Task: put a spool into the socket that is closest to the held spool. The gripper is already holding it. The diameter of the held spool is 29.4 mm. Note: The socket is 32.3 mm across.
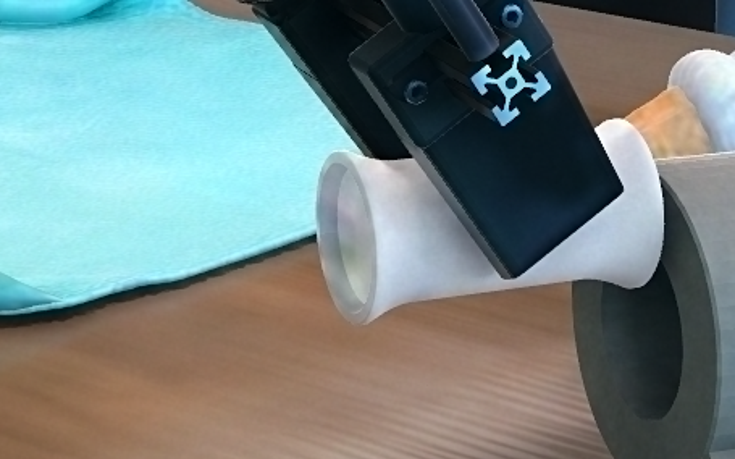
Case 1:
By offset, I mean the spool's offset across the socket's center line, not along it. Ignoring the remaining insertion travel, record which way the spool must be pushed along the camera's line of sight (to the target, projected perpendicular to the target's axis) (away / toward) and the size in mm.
Away, 3.7 mm

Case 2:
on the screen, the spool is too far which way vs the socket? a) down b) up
b

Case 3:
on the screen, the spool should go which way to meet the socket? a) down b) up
a
